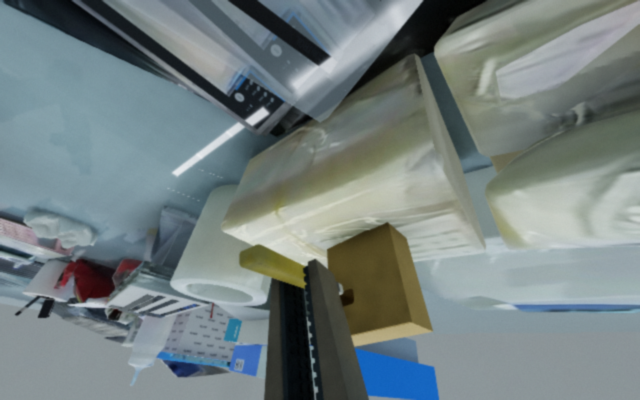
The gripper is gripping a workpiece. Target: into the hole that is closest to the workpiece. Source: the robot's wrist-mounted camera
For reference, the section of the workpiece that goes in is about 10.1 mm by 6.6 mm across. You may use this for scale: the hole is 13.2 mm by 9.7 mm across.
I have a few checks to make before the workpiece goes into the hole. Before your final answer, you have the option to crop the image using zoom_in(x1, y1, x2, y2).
zoom_in(300, 230, 400, 330)
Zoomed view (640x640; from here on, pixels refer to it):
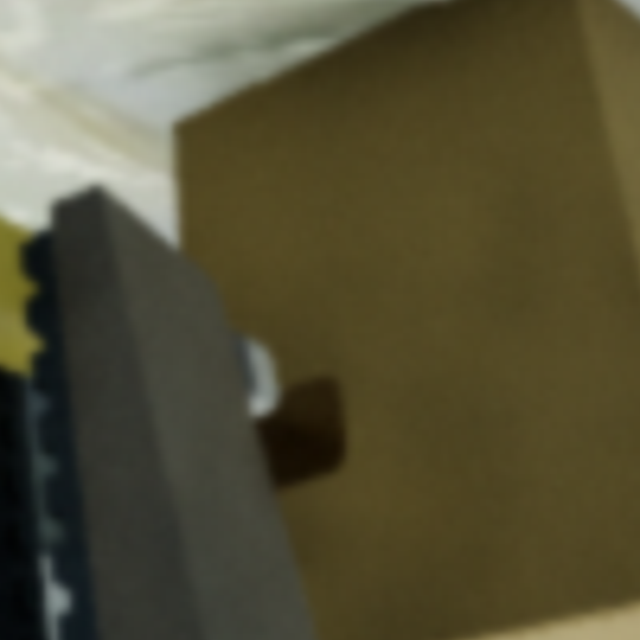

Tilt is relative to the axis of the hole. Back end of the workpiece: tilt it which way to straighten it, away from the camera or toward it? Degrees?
Away from the camera, 19°

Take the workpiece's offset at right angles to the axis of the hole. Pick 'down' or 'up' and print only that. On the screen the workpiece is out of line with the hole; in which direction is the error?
up

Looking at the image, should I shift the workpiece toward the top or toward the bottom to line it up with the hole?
Shift it toward the bottom of the image.

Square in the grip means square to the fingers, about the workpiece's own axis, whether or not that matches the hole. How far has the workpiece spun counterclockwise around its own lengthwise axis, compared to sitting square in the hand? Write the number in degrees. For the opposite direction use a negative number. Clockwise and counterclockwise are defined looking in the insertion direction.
-2

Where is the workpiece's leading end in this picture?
x=233, y=390

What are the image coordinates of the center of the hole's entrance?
x=291, y=435

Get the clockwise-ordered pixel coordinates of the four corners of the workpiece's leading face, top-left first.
x=182, y=372, x=271, y=343, x=287, y=409, x=196, y=438

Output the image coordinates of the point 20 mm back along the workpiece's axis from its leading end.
x=146, y=354

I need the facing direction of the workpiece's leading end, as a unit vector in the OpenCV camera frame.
[0.44, 0.45, 0.78]

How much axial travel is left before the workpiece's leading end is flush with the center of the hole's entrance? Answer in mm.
10.4 mm

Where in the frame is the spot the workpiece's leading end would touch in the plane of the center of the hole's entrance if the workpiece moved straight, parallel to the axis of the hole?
x=299, y=418
